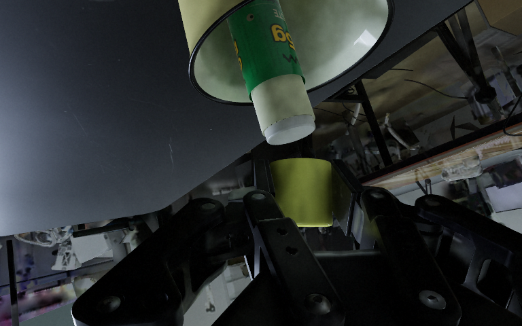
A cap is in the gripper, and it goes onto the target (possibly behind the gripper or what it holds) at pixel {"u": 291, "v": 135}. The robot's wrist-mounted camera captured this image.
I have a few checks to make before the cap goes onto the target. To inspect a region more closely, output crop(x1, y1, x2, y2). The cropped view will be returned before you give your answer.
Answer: crop(220, 100, 390, 270)
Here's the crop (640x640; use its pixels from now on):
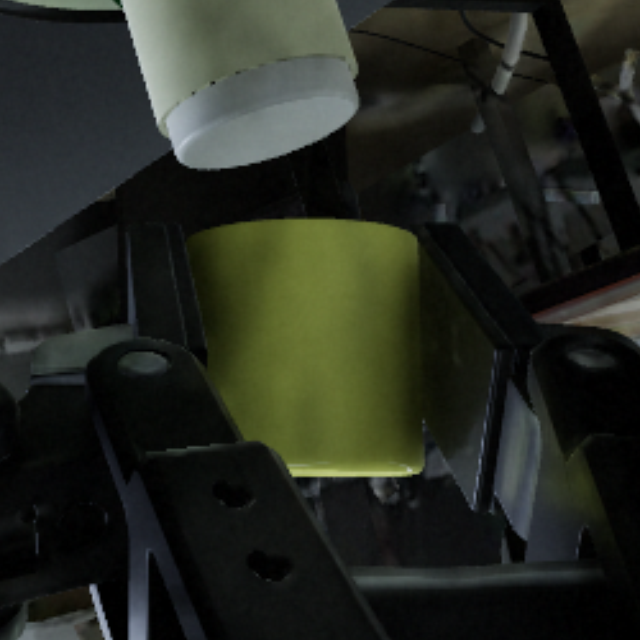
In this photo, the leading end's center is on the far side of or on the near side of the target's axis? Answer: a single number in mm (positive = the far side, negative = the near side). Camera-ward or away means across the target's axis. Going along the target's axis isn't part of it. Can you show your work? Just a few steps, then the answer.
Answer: Leading end at (299, 243), target at (269, 135)
Gap along the axis ≈ 14.0 mm
Pushed straight on, it lands at (269, 145)
Its miss has a component of 9.4 px to the far side
Scale that way ≈ 2.1 px/mm
Offset = 9.4 / 2.1 = 4.5 mm
Answer: 4.5
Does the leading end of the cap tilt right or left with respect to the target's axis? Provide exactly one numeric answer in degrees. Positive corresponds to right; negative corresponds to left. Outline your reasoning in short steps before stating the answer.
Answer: Leading end at (299, 243)
20 mm back along its center line: (302, 396)
If it were straight, that would be at (345, 390)
The difference has a component of 42.7 px left
At about 7.89 px/mm, that's 42.7 / 7.89 = 5.4 mm
Its rear end leans asin(5.4 / 20) = 16° that way, so its leading end points right
Answer: 16
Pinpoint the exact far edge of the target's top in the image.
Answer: (276, 159)
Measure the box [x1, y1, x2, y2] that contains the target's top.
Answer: [178, 94, 361, 171]
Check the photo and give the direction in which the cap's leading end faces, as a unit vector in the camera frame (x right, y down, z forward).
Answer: [0.01, -0.98, 0.21]
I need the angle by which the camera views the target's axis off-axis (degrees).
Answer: 74 deg
